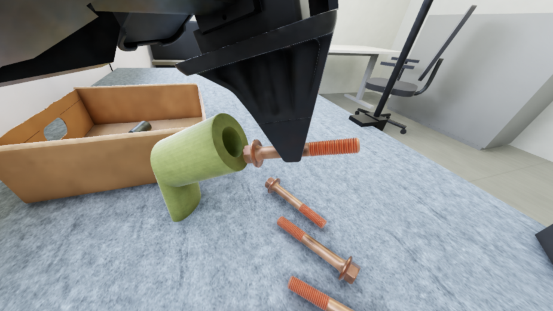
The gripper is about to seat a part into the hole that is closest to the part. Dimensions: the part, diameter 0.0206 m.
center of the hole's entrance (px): (233, 141)
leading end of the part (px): (247, 154)
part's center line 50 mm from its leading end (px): (316, 148)
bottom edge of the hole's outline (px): (238, 157)
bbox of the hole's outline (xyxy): [222, 126, 242, 157]
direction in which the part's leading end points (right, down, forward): [-0.91, 0.06, 0.42]
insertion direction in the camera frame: [-0.86, 0.24, 0.45]
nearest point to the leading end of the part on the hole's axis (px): (237, 140)
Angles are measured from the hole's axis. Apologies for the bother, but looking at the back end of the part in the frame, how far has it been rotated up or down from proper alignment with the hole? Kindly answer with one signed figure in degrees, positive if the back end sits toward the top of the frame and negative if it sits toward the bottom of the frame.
-11°
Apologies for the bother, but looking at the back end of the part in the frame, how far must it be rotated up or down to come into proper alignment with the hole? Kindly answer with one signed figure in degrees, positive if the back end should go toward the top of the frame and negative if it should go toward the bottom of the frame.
+11°
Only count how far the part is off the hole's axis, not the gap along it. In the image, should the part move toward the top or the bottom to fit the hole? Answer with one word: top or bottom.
top
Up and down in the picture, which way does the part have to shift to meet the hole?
Up
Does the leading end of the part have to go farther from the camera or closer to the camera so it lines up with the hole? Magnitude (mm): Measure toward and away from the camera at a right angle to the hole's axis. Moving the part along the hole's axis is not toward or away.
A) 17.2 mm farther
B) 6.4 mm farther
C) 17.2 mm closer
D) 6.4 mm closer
D
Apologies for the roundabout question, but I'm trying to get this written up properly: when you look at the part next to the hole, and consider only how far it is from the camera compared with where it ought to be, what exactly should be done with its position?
Move it closer to the camera
